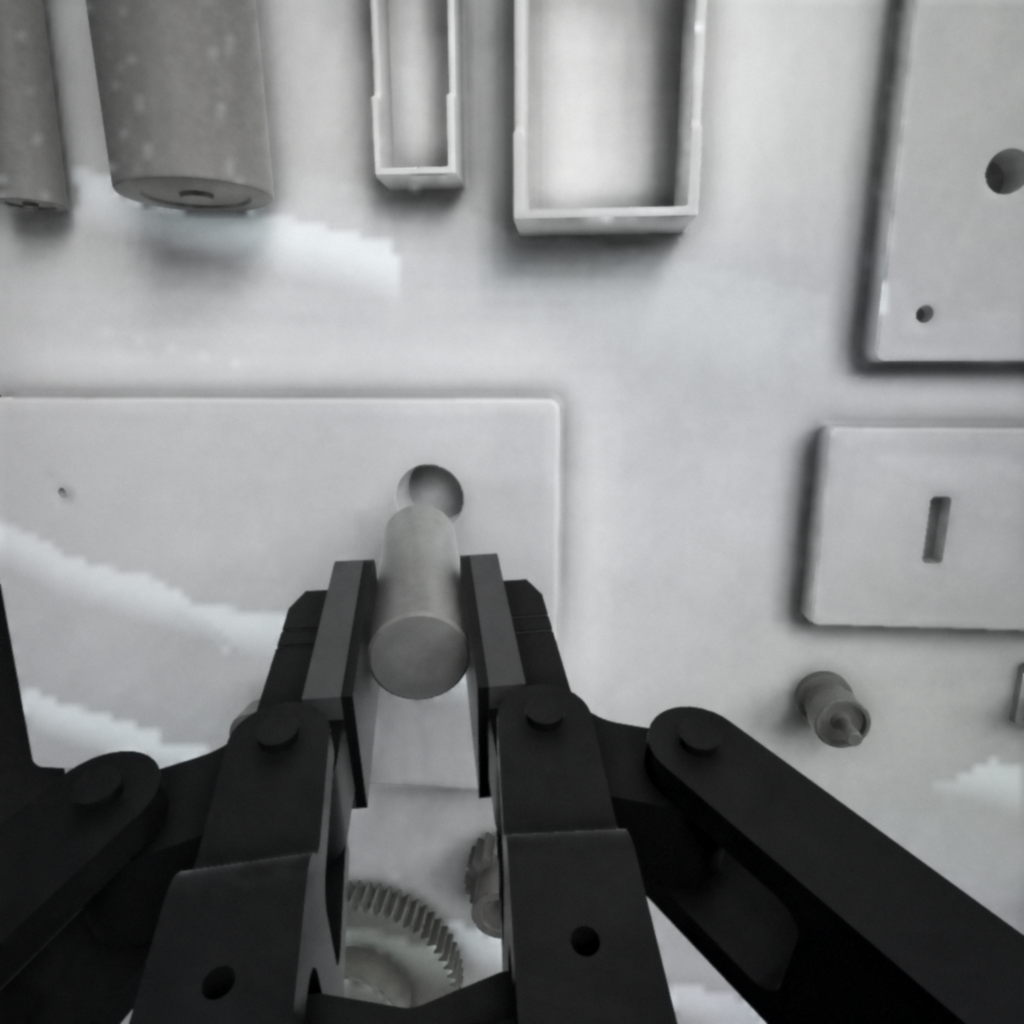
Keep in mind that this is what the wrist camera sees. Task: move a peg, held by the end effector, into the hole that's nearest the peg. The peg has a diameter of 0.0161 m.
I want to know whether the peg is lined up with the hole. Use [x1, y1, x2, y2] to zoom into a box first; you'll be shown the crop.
[210, 390, 500, 680]
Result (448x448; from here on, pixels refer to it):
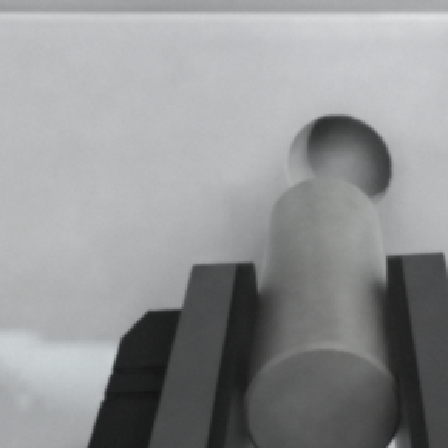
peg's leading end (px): [324, 228]
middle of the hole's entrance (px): [338, 167]
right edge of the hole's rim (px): [391, 168]
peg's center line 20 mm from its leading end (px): [323, 287]
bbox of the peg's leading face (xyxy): [268, 176, 379, 278]
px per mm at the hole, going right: 6.2
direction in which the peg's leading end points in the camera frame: [-0.13, -0.35, 0.93]
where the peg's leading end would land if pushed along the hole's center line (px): [345, 202]
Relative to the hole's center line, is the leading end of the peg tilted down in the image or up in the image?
up
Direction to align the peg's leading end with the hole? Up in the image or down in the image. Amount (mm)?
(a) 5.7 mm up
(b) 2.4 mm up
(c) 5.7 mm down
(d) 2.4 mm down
a
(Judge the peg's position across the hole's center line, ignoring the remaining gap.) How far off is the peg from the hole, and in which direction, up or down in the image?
5.7 mm down
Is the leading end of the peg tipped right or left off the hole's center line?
left
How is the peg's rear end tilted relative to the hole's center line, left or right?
right
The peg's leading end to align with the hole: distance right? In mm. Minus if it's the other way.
-1.0
